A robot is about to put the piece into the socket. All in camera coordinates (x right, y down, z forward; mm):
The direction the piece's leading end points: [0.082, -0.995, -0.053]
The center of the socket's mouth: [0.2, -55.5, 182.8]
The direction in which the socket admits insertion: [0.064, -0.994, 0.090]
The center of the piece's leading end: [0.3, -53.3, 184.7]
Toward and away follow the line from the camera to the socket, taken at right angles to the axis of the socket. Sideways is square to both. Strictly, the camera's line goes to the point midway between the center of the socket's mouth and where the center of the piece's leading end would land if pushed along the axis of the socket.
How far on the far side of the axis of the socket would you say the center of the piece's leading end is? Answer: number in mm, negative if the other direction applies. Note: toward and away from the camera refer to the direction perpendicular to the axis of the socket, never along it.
2
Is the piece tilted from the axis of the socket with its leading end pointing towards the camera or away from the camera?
towards
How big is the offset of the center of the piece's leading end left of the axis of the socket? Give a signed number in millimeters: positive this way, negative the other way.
0
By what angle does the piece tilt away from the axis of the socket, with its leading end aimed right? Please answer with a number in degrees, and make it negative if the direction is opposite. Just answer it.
1
